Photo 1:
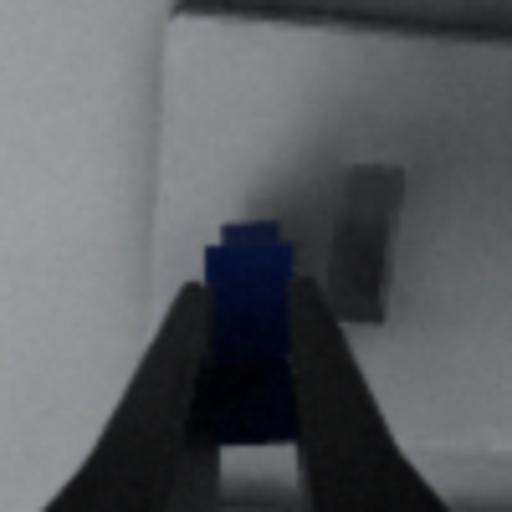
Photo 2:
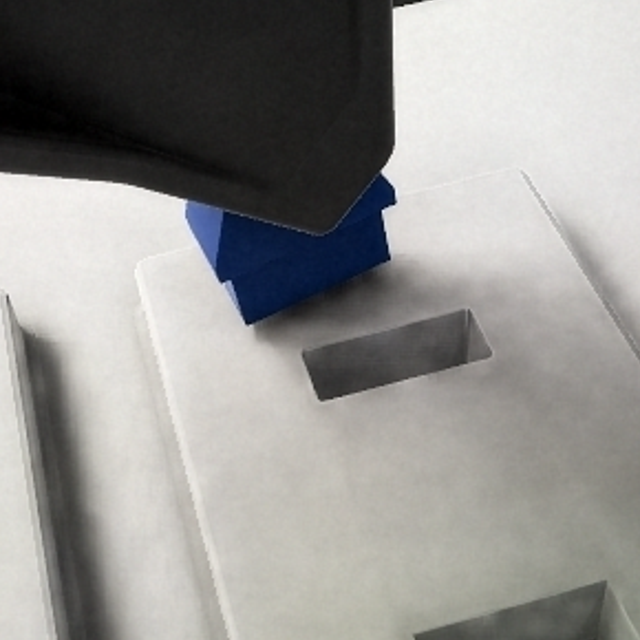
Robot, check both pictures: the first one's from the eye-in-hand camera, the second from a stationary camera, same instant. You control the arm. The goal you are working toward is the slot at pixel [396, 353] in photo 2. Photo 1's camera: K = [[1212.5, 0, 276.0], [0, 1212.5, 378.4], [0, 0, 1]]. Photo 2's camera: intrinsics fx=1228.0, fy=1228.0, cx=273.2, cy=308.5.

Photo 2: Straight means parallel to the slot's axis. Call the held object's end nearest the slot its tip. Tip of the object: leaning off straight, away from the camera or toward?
Away

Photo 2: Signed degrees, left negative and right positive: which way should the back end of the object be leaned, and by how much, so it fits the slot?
+6.1°

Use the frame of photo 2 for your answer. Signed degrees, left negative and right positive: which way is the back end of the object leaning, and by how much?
-6.1°

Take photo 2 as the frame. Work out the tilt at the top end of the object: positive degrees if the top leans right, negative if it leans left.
-6.1°

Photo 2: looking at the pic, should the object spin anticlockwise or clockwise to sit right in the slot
clockwise

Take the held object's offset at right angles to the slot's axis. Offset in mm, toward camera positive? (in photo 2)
-10.5 mm

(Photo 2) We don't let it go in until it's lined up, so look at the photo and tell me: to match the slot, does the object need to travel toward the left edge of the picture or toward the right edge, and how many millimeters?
Toward the right edge, 9.2 mm

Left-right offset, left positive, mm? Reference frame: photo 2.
9.2 mm
